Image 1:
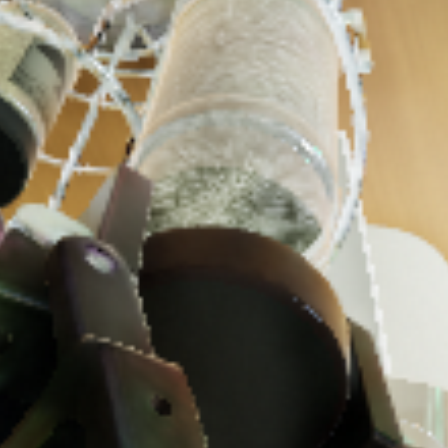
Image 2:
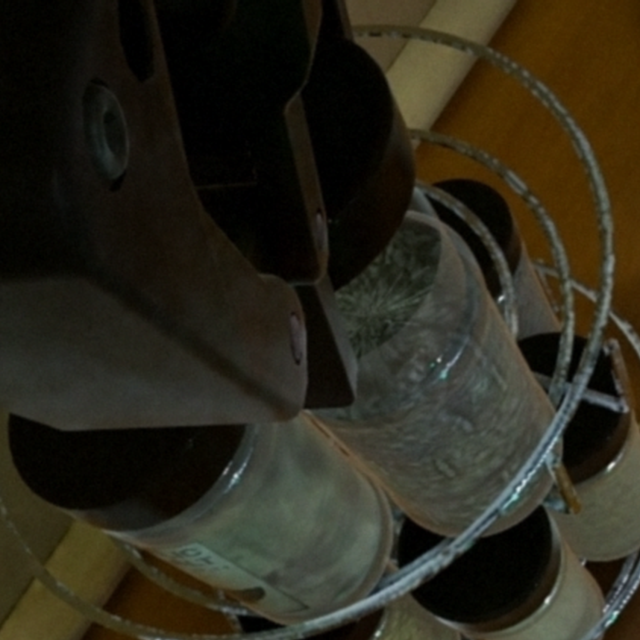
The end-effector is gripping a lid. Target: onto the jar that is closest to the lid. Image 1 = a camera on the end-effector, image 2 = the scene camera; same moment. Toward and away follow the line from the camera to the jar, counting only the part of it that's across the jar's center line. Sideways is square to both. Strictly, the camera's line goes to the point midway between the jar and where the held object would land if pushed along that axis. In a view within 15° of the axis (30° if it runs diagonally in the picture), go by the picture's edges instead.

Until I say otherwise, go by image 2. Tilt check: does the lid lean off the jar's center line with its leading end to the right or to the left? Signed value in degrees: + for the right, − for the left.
-5
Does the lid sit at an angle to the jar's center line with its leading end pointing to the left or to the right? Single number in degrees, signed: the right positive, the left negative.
-5
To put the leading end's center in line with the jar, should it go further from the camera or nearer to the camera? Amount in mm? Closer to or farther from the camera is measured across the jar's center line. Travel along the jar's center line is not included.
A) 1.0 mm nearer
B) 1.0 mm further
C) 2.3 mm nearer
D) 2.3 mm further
B
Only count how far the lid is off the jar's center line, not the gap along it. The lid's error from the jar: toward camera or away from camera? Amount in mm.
Toward camera, 1.0 mm.
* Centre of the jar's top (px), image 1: (228, 213)
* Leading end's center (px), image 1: (214, 337)
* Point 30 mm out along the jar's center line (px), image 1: (212, 311)
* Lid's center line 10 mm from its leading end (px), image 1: (208, 375)
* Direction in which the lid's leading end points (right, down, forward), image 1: [0.09, -0.57, 0.82]
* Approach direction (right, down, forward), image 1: [0.10, -0.63, 0.77]
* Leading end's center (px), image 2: (276, 197)
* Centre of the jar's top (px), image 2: (362, 307)
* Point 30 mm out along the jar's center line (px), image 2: (292, 214)
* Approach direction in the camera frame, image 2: [0.38, 0.38, 0.84]
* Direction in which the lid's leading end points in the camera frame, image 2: [0.31, 0.43, 0.85]
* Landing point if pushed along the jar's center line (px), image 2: (363, 311)
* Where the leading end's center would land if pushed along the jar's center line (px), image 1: (233, 214)
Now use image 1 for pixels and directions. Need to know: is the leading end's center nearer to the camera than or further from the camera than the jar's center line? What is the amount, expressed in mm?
0.2 mm further
